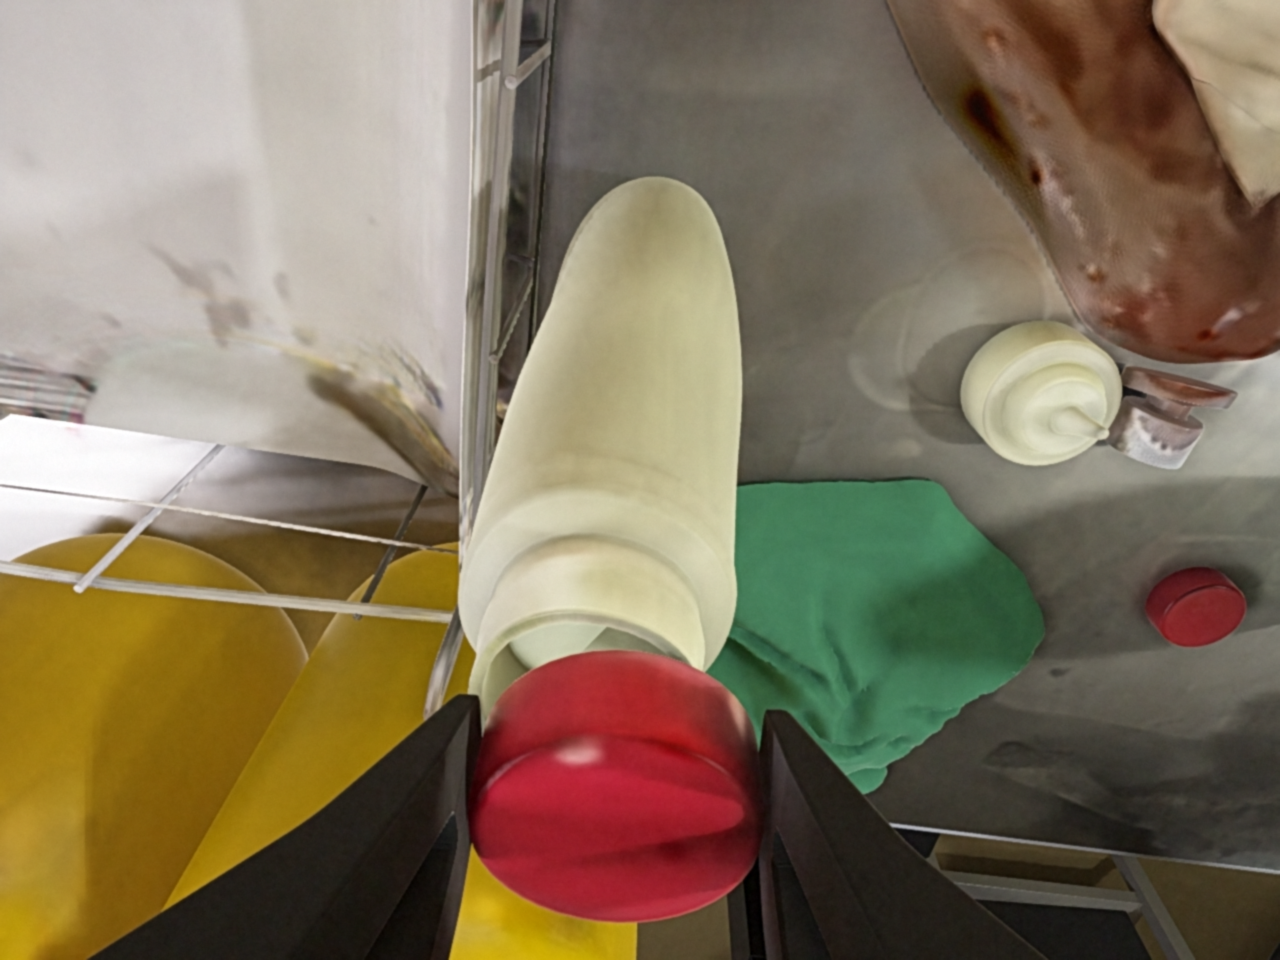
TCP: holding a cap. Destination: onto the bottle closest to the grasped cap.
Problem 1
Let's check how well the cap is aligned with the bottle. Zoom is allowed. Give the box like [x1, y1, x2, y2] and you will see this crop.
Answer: [330, 390, 900, 960]
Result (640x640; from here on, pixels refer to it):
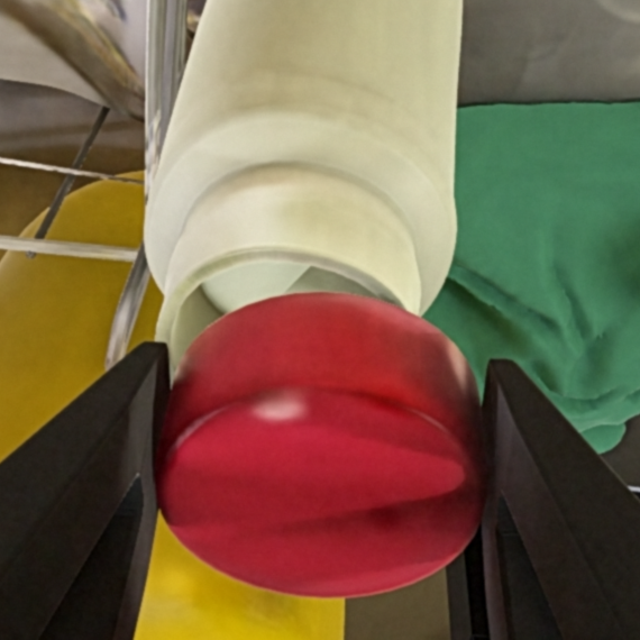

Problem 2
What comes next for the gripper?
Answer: Shift the cap 0.0056 m to the left and 0.0060 m nearer to the camera. Then push it straight on.

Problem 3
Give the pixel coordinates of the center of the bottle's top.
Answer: x=285, y=354

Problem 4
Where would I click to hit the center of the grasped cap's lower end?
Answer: x=325, y=407

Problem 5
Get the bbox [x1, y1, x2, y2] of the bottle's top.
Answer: [152, 248, 418, 445]

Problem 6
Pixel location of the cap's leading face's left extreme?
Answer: x=172, y=394

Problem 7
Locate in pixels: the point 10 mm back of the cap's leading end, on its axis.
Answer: x=321, y=476

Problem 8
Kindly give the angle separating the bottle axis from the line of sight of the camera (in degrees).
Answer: 45°

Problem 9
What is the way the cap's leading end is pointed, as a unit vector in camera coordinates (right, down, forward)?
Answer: [0.03, -0.50, 0.87]

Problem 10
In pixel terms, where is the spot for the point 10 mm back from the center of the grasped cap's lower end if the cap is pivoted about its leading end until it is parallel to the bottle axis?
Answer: x=321, y=475

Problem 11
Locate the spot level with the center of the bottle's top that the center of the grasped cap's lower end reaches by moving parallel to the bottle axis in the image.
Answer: x=326, y=392
